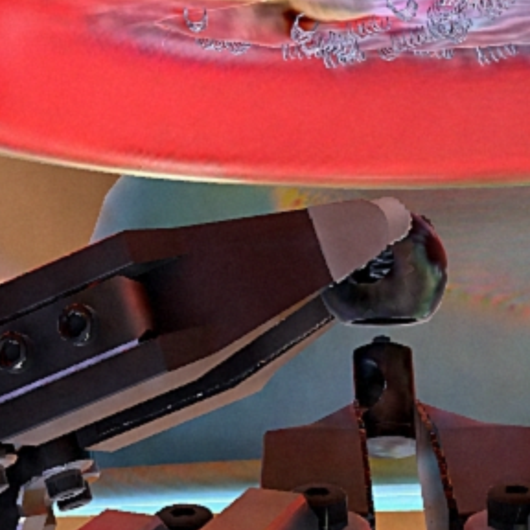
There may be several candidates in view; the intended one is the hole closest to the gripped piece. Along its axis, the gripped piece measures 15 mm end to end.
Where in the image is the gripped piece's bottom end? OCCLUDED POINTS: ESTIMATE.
(381, 338)

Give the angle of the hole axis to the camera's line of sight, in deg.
84

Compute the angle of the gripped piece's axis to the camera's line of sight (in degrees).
68

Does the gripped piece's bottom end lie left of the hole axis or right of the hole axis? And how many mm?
0.5 mm left

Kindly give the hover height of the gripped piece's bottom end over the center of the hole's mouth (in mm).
2.0

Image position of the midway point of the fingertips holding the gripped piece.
(385, 413)

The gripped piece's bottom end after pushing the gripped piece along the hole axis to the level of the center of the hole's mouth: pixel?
(380, 324)

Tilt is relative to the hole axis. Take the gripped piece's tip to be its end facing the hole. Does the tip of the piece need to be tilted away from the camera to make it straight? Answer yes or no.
no

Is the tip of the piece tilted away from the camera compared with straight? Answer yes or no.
yes

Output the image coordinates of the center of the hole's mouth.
(384, 321)

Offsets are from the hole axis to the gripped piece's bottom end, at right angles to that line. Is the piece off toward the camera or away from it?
away

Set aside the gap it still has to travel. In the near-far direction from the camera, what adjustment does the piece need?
Move it nearer the camera.

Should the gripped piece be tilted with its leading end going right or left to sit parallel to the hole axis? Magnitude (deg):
0°

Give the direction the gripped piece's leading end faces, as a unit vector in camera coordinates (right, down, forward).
[0.00, -0.84, 0.55]
